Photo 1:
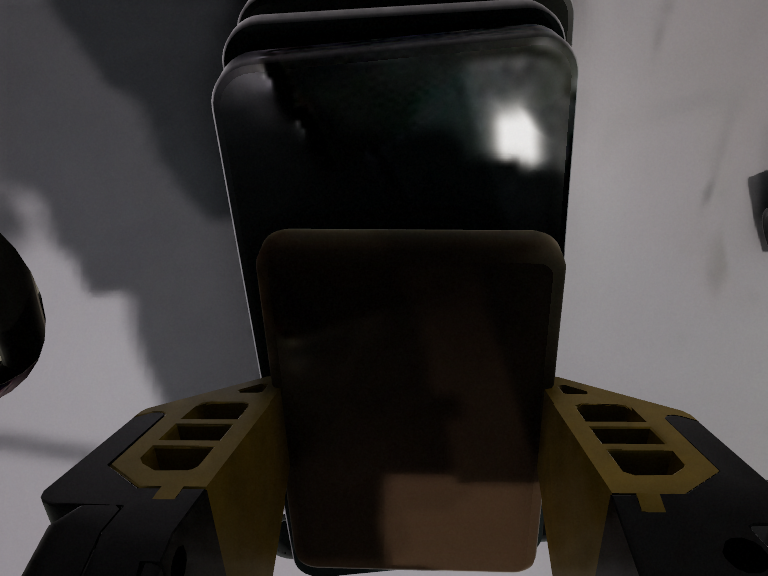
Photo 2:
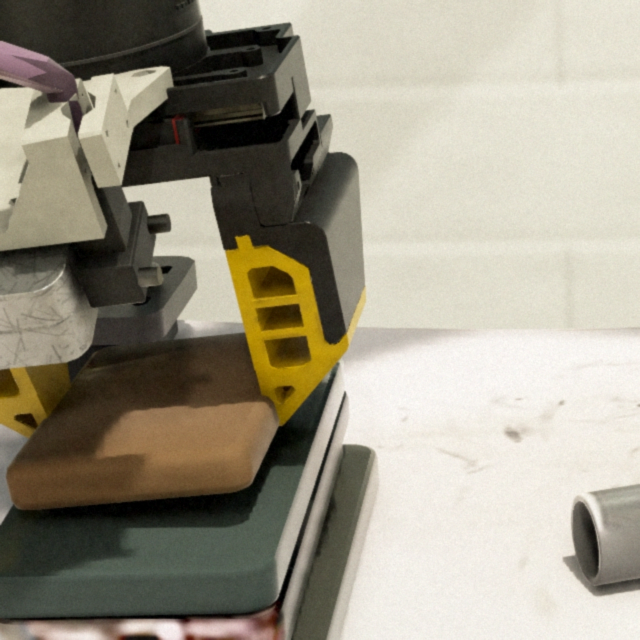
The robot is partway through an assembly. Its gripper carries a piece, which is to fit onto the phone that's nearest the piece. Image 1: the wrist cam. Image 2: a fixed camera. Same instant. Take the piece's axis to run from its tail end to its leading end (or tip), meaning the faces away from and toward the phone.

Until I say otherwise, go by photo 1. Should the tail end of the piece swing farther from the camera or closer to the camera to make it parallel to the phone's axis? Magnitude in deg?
farther, 1.3°

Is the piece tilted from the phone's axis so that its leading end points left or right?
right

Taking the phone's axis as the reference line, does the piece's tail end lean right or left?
left

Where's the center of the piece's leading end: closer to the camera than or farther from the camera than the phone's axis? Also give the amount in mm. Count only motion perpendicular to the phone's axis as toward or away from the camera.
farther, 6 mm

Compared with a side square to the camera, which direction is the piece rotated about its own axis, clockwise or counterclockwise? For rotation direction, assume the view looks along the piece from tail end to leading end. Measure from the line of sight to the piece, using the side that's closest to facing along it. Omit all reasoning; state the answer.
counterclockwise

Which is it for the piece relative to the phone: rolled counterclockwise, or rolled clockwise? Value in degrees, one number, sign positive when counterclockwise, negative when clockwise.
-1.4
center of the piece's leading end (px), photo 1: [412, 402]
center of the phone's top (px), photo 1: [409, 365]
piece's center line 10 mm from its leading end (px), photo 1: [412, 430]
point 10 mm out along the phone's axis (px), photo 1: [412, 391]
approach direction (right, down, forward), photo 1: [-0.05, -0.51, 0.86]
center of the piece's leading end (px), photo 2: [170, 434]
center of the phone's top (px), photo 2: [176, 448]
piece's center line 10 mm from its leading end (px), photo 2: [163, 399]
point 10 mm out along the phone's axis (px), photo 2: [173, 414]
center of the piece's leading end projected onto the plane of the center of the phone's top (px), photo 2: [172, 457]
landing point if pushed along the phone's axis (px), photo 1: [410, 385]
